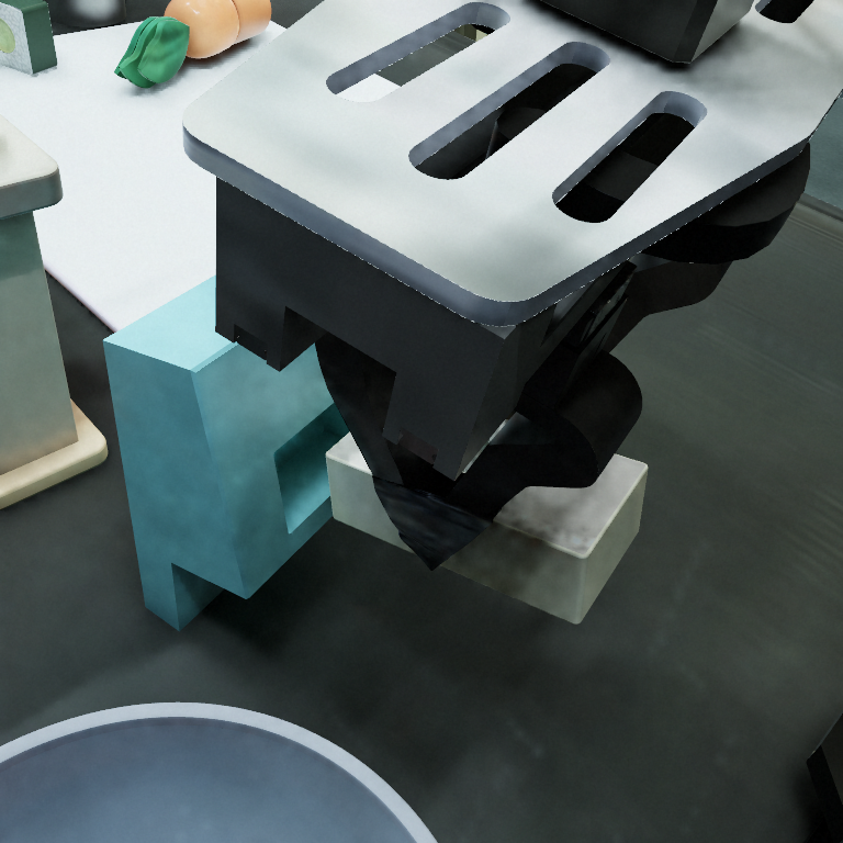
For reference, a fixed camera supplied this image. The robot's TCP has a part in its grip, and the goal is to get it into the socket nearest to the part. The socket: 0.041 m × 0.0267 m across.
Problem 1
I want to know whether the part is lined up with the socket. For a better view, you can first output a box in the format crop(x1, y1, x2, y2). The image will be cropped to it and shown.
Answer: crop(190, 230, 660, 700)
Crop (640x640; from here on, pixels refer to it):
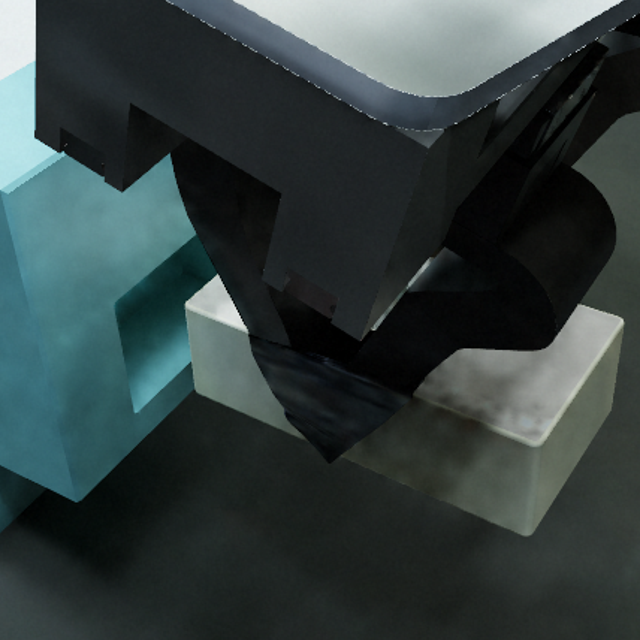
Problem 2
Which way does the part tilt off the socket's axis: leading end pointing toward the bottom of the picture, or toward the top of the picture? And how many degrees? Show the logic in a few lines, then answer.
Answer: Leading end at [241, 299]
50 mm back along its center line: [475, 387]
If it were straight, that would be at [476, 382]
The difference has a component of 5.1 px toward the bottom of the picture
At about 5.77 px/mm, that's 5.1 / 5.77 = 0.9 mm
Its back end leans asin(0.9 / 50) = 1° that way, so its leading end points toward the top of the picture
Answer: Up, 1°
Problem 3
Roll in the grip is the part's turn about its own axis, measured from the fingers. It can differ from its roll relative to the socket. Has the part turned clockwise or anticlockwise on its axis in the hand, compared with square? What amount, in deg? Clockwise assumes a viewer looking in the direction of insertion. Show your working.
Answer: Across its leading end, its midline runs from [237, 254] to [245, 341]
Square in the fingers, that would run from [234, 257] to [248, 338]
So it's rolled about 6° clockwise
Answer: Clockwise, 6°
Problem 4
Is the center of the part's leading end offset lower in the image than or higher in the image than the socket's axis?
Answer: Higher
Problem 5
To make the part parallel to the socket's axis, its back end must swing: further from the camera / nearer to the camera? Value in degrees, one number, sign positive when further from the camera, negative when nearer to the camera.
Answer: 0
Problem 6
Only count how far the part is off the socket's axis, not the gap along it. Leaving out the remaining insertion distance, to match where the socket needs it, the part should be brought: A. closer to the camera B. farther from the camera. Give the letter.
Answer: A
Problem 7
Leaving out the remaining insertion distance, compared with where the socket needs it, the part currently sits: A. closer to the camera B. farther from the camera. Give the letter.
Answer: B
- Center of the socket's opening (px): [192, 300]
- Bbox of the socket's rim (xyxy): [113, 192, 257, 414]
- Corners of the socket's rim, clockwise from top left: [113, 303], [246, 192], [257, 298], [134, 414]
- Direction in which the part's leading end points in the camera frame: [-0.84, -0.29, 0.46]
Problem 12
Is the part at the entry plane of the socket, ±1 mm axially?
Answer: No
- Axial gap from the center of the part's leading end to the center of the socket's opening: 8.6 mm
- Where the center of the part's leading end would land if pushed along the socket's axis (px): [205, 286]
